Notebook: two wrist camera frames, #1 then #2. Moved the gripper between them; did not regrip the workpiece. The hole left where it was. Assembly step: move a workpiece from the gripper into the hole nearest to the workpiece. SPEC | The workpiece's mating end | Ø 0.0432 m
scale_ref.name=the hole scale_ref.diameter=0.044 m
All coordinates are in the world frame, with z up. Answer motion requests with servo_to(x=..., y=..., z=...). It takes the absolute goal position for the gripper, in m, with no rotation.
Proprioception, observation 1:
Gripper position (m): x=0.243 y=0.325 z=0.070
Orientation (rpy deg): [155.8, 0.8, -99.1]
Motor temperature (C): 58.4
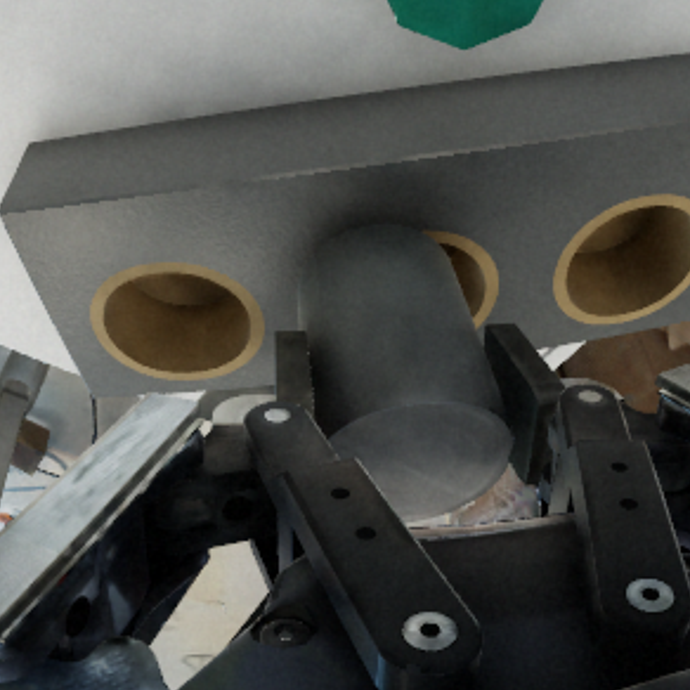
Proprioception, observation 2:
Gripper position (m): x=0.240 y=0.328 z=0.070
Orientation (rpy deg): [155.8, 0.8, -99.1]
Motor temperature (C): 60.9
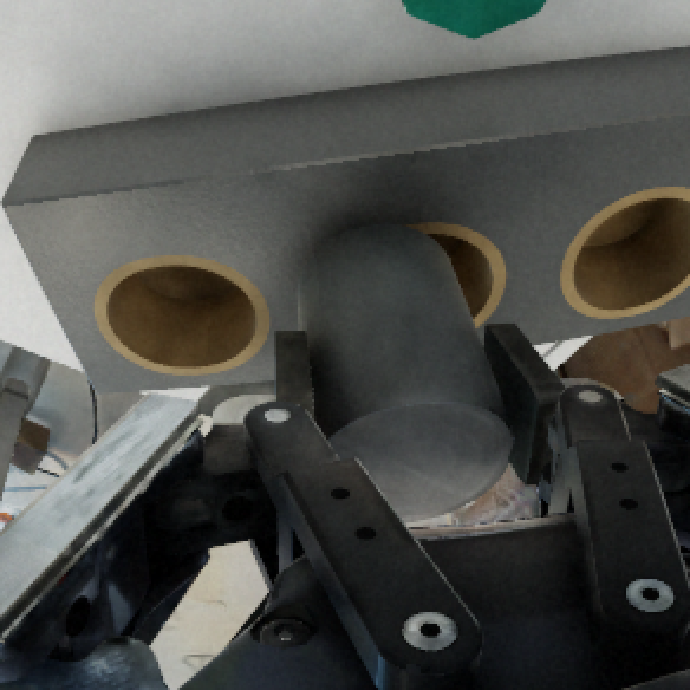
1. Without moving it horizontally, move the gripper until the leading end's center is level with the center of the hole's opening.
servo_to(x=0.240, y=0.328, z=0.065)
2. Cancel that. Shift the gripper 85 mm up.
servo_to(x=0.240, y=0.328, z=0.155)
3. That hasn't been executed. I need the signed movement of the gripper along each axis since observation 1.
x=-0.003 y=0.003 z=0.000
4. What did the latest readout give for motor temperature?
60.9 C
